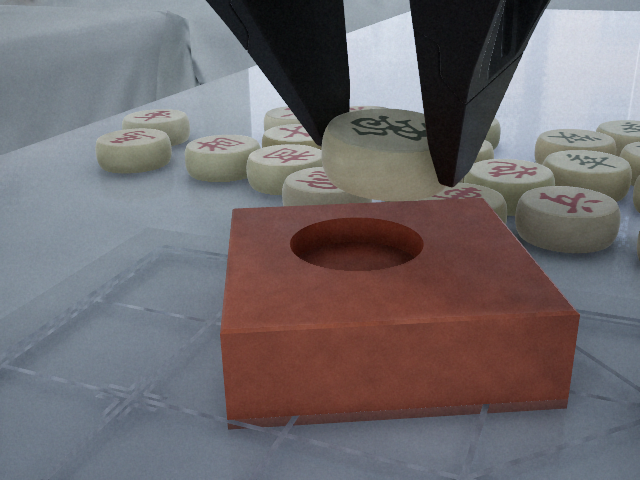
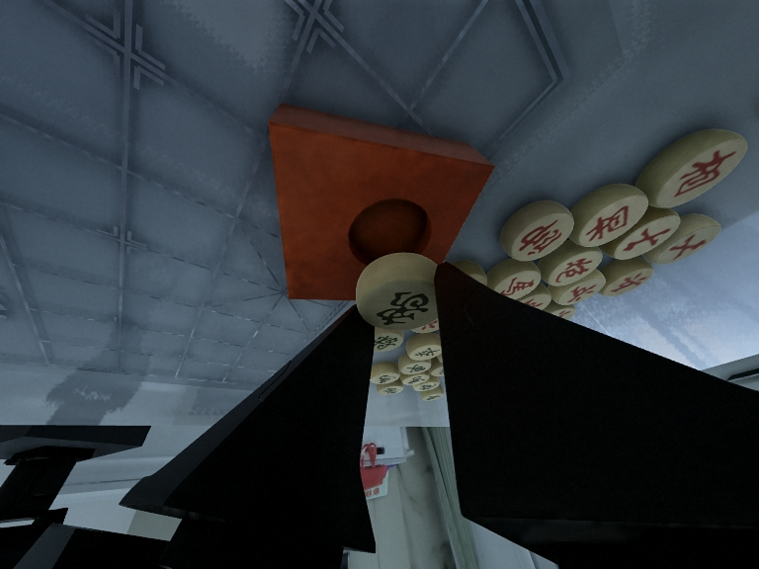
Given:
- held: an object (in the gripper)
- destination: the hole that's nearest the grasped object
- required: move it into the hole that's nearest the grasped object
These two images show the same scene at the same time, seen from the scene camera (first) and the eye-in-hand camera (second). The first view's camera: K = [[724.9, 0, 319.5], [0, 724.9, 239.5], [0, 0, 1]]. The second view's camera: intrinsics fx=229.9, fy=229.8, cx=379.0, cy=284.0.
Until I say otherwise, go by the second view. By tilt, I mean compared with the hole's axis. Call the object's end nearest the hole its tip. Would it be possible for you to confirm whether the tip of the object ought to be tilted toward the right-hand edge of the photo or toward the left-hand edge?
It ought to be tilted toward the left-hand edge.
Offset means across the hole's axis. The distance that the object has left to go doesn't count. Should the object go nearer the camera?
Yes
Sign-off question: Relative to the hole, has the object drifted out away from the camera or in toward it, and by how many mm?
Out away from the camera, 9 mm
